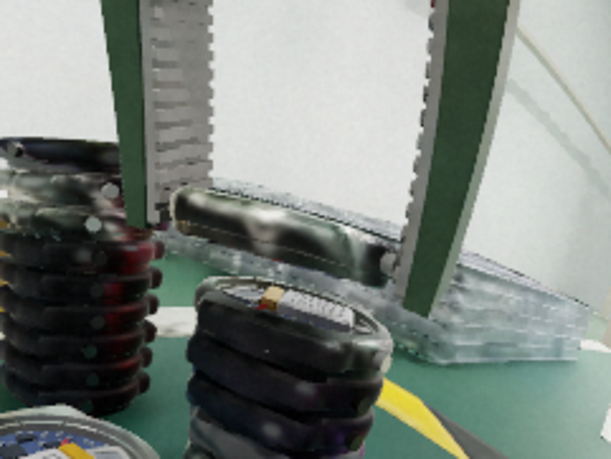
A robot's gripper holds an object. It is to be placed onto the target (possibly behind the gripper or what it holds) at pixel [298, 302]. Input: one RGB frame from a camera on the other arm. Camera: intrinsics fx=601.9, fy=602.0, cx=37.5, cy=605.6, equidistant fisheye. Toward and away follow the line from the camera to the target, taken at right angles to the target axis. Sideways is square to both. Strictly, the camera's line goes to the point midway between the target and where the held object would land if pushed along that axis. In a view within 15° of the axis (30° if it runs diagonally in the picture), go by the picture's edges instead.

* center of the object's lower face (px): (279, 256)
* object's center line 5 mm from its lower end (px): (284, 232)
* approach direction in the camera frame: [-0.04, 0.72, 0.70]
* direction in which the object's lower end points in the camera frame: [-0.10, 0.76, 0.65]
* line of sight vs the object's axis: 86.9 degrees
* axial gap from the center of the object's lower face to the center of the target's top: 10.8 mm
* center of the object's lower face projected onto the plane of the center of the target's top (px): (269, 306)
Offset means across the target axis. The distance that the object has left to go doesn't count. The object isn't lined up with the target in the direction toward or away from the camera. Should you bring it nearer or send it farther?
Farther
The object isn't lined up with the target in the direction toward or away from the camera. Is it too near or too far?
Too near
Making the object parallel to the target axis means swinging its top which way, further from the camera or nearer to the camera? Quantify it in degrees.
4.4 degrees nearer
